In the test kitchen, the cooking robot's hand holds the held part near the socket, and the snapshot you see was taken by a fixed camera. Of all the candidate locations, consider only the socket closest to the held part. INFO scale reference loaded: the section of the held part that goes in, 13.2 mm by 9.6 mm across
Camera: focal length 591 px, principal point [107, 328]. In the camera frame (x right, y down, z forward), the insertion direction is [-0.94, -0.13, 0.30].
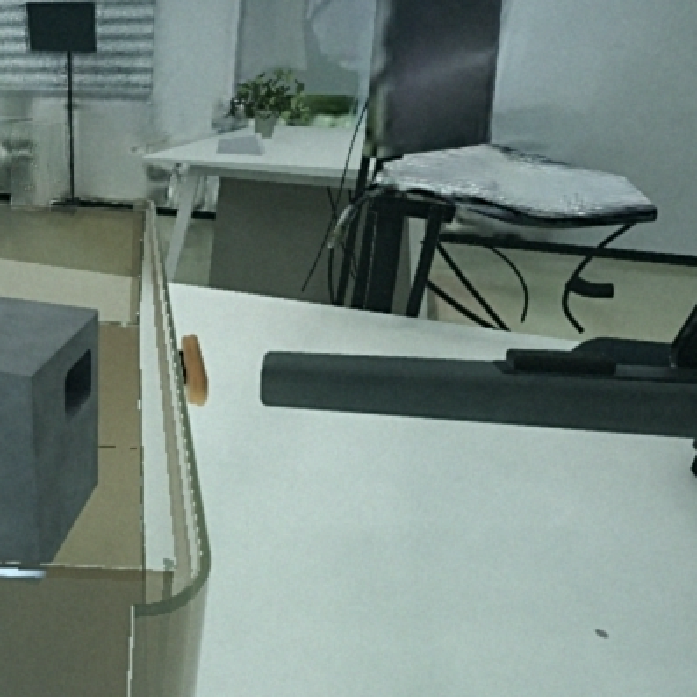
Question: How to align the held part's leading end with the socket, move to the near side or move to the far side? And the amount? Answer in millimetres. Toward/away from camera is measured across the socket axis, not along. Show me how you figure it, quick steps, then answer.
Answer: Leading end at [260, 377], socket at [78, 385]
Gap along the axis ≈ 41.8 mm
Pushed straight in, it lands at [78, 349]
Its miss has a component of 6.1 px to the near side
Scale that way ≈ 1.41 px/mm
Offset = 6.1 / 1.41 = 4.3 mm
Answer: far side, 4.3 mm

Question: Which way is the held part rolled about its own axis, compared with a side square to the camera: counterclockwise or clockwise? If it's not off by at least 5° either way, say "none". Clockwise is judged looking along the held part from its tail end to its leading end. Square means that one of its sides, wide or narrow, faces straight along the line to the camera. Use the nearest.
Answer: counterclockwise

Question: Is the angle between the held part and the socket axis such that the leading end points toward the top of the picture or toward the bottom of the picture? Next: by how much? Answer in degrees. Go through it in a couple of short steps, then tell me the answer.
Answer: Leading end at [260, 377]
50 mm back along its center line: [531, 393]
If it were straight, that would be at [531, 419]
The difference has a component of 25.3 px toward the top of the picture
At about 5.27 px/mm, that's 25.3 / 5.27 = 4.8 mm
Its tail end leans asin(4.8 / 50) = 6° that way, so its leading end points toward the bottom of the picture
Answer: down, 6°

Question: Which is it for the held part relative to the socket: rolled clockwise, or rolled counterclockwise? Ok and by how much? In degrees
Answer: clockwise, 7°

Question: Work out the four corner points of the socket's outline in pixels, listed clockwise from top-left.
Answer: [91, 345], [91, 394], [65, 428], [64, 375]

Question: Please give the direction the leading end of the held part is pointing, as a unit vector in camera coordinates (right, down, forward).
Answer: [-0.96, -0.04, 0.28]
